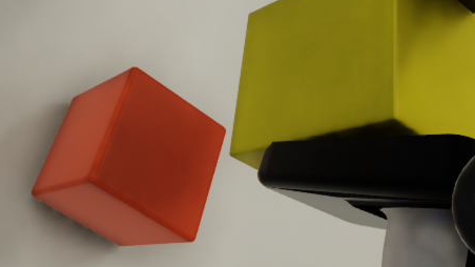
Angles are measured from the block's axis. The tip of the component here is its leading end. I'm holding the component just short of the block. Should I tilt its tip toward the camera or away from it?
Away from the camera.
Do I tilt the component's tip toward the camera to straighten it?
No.
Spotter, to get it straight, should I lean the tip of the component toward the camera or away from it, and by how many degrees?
Away from the camera, 2°
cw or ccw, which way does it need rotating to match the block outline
cw
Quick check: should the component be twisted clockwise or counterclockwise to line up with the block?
clockwise
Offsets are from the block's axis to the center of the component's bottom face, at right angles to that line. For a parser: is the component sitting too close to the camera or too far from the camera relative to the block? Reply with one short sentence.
It is too far from the camera.
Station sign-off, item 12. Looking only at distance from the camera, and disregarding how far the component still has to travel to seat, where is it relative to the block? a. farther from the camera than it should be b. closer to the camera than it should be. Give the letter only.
a
